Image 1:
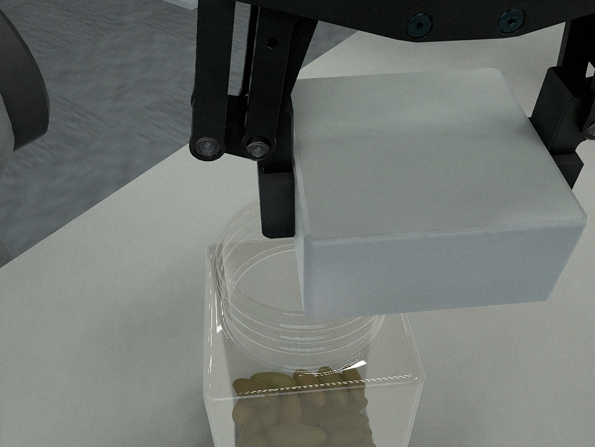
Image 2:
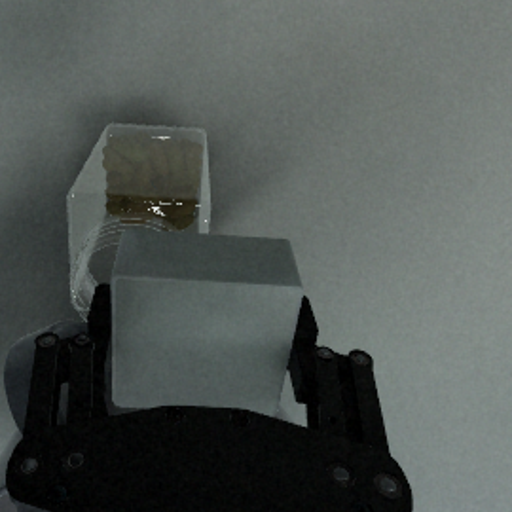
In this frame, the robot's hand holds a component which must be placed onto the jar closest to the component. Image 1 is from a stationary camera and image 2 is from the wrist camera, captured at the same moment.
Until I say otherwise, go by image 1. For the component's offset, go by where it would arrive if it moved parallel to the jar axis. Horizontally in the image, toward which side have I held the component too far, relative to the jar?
The right.
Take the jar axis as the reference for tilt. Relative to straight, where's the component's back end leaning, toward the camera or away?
It's leaning toward the camera.
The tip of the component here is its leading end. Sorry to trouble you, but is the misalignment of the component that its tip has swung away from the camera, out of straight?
Yes
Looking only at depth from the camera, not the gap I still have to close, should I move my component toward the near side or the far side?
Toward the near side.
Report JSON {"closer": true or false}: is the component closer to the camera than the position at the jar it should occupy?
{"closer": false}
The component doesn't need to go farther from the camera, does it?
No, it doesn't.
